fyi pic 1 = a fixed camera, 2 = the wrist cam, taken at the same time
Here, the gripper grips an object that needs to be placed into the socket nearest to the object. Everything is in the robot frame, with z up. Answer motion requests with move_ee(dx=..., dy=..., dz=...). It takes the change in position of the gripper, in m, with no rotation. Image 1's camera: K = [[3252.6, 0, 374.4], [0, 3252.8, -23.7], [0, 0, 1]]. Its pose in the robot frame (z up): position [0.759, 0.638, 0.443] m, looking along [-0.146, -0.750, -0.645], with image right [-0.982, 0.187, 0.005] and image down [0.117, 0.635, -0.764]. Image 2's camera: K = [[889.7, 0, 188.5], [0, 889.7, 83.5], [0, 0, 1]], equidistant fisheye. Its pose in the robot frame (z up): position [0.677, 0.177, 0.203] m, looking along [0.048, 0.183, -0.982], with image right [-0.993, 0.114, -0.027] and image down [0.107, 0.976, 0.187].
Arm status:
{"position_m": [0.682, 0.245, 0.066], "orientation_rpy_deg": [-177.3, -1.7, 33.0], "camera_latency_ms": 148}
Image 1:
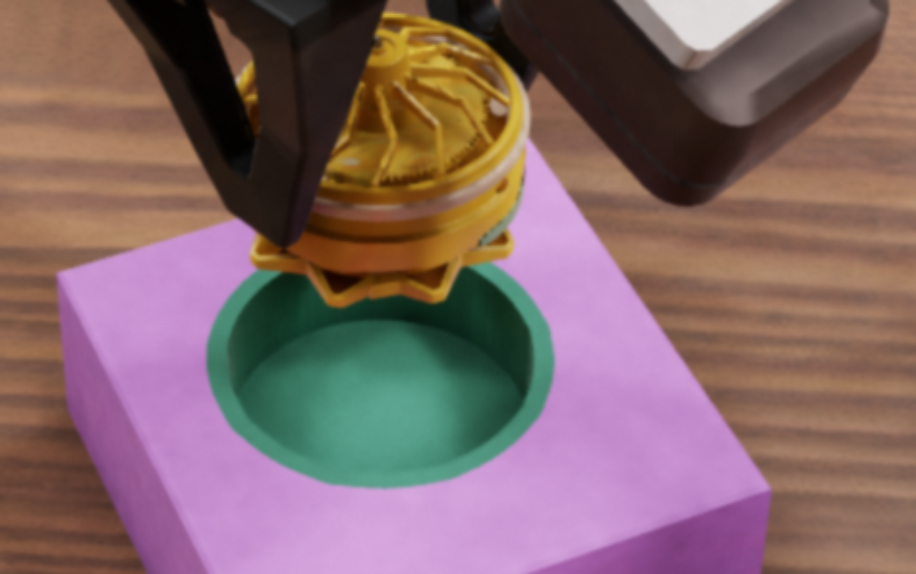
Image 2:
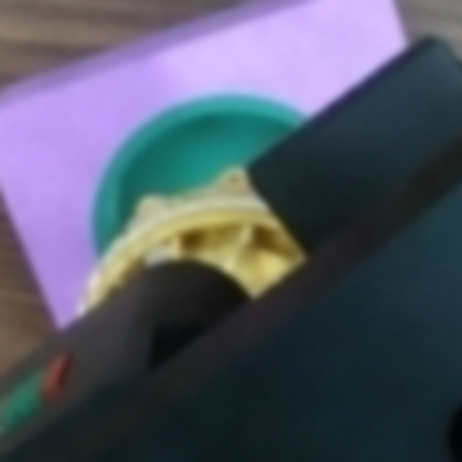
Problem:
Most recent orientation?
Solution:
[-177.3, -1.7, 33.0]
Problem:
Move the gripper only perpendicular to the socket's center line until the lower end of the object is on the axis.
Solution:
move_ee(dx=-0.001, dy=0.000, dz=0.000)
